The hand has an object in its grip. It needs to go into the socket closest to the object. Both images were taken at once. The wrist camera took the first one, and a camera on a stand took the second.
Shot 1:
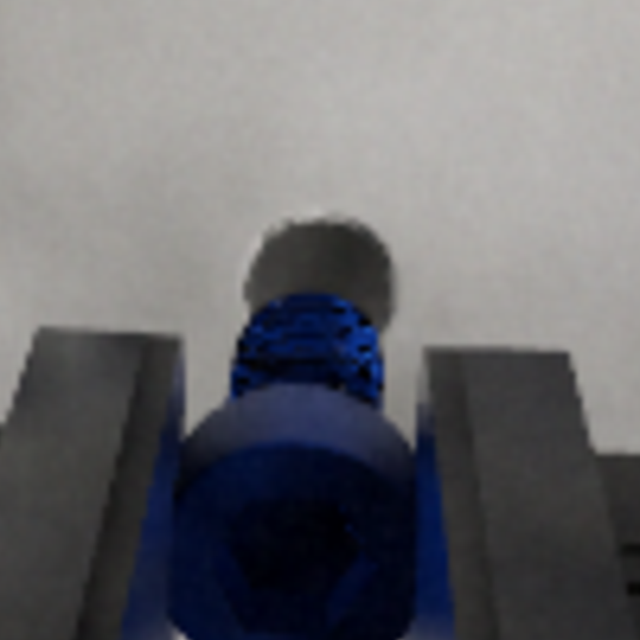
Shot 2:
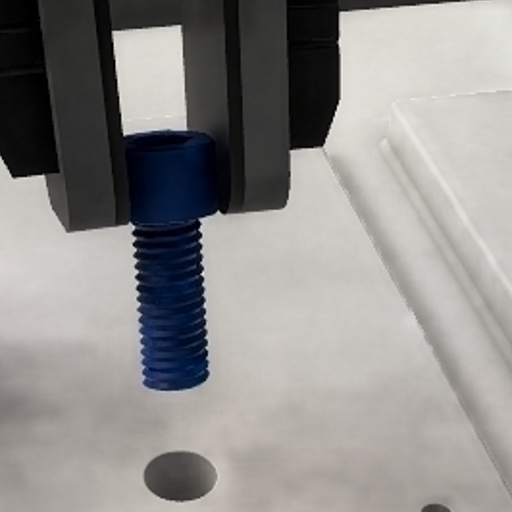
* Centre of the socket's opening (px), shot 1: (318, 287)
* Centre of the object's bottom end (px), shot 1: (308, 359)
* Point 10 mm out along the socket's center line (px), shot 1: (319, 282)
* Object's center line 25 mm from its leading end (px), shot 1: (293, 541)
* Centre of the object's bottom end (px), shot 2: (176, 379)
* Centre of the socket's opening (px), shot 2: (180, 475)
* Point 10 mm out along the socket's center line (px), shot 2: (180, 414)
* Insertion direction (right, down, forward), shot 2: [-0.03, 0.70, 0.71]
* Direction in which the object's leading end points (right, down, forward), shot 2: [0.04, 0.90, 0.43]
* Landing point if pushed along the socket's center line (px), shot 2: (176, 452)
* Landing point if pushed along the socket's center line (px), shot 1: (308, 360)
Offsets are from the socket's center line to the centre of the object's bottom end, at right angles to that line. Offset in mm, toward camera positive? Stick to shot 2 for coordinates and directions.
-4.3 mm
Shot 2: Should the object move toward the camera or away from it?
toward
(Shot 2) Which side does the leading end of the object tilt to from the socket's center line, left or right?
Right
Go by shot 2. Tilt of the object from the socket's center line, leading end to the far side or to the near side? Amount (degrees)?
Near side, 20°
